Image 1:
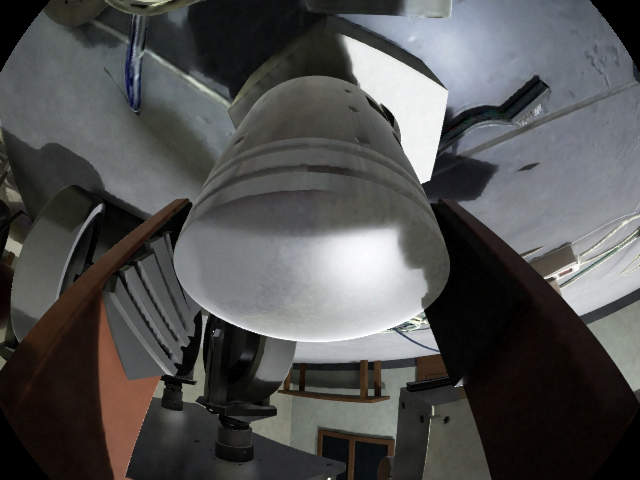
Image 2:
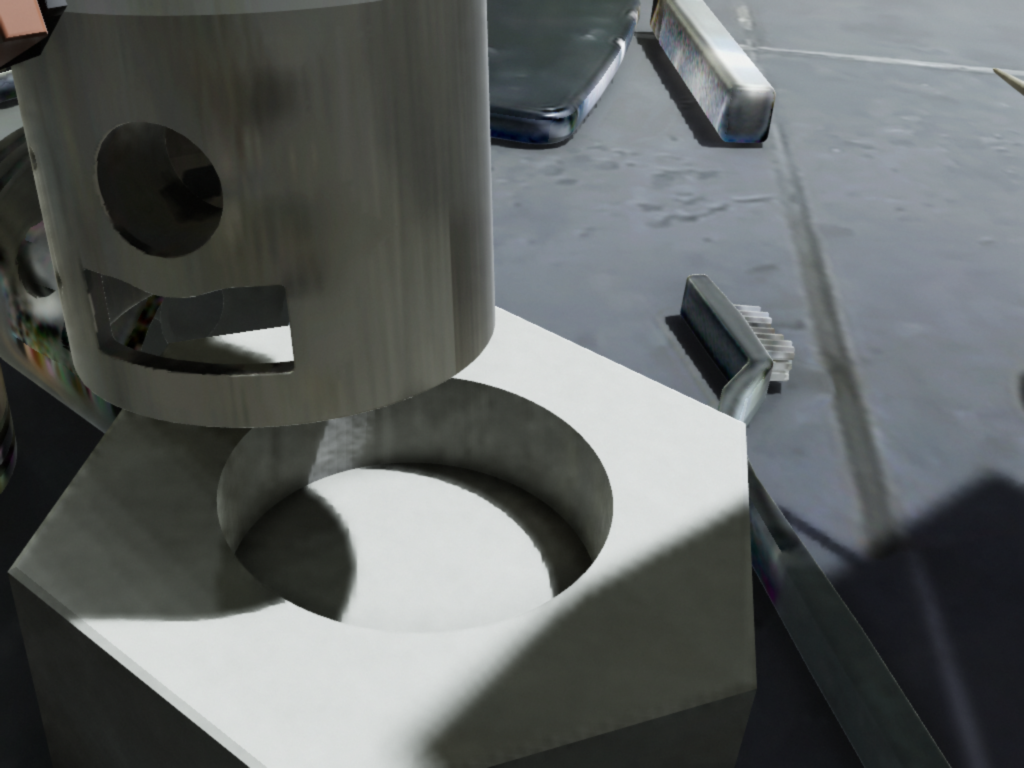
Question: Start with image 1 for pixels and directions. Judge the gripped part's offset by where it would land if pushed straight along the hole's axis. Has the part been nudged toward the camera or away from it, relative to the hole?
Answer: Toward it

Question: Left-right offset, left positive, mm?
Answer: 10.7 mm

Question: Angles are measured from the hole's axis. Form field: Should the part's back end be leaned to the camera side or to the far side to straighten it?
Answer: The back end should be leaned 9° to the far side.

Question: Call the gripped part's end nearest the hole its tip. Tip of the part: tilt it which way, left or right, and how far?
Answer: 2° to the right

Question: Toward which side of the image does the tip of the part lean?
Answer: Left
